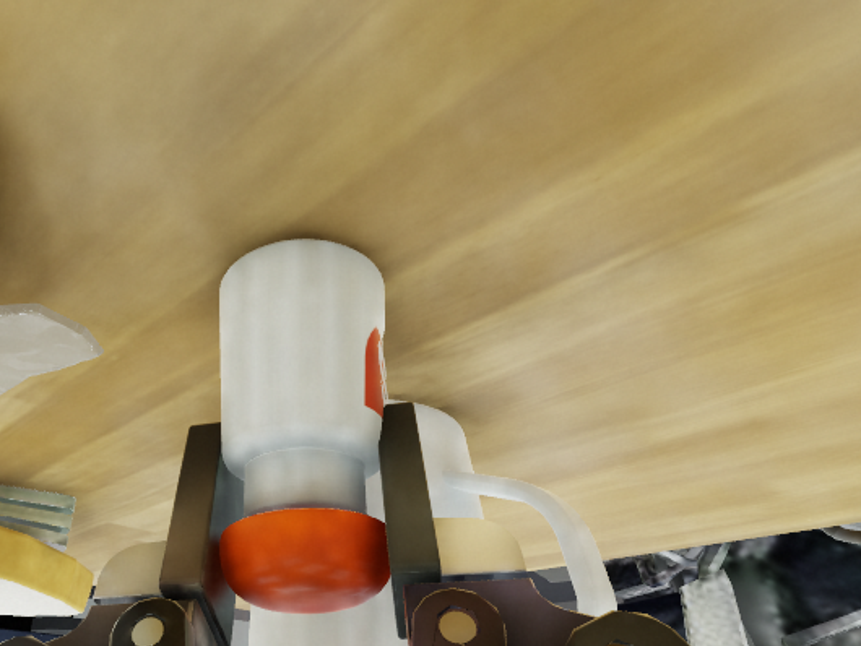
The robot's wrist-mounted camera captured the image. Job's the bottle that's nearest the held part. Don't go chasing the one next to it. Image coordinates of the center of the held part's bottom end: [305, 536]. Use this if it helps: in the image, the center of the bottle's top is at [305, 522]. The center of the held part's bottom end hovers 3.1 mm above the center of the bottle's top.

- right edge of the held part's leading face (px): [392, 534]
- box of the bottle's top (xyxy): [244, 503, 367, 538]
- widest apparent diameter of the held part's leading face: 172 px
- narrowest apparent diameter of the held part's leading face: 54 px
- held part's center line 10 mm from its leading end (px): [307, 594]
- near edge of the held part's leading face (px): [304, 506]
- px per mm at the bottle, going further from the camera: 1.6
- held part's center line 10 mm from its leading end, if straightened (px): [306, 595]
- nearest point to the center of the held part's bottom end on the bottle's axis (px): [305, 539]
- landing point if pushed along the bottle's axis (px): [305, 519]
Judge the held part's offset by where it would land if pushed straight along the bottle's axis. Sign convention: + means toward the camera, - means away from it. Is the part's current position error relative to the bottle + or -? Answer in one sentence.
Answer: The error is +.
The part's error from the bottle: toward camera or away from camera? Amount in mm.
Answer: Toward camera, 2 mm.
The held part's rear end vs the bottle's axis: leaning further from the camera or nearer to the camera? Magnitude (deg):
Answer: nearer, 3°
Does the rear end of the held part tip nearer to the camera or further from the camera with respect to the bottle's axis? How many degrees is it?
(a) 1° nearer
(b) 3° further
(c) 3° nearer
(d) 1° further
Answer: c
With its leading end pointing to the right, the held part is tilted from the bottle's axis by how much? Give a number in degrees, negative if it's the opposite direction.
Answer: -1
